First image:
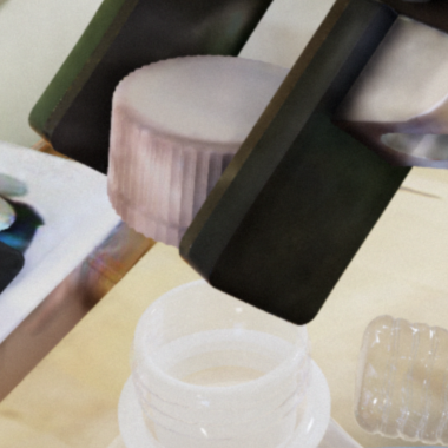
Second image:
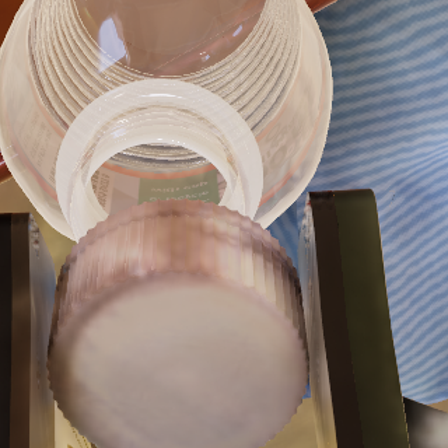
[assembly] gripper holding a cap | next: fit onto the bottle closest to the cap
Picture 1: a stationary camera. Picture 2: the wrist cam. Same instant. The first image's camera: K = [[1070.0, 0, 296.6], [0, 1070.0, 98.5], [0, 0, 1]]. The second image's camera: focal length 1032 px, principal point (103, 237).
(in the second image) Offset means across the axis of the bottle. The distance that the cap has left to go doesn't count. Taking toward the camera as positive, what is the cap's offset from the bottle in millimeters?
-2.8 mm
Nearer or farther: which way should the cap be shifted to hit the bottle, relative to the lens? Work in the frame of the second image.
Nearer
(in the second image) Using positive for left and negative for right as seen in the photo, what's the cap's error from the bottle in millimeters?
-2.9 mm
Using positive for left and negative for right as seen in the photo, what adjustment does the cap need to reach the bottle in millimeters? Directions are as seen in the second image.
+2.9 mm
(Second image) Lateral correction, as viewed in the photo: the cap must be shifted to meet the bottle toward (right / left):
Left
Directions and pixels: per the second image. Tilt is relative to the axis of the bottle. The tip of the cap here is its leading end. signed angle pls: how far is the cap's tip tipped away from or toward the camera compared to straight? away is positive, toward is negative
-8°
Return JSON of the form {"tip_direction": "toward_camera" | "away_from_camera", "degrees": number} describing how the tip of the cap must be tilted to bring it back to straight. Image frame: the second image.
{"tip_direction": "away_from_camera", "degrees": 8}
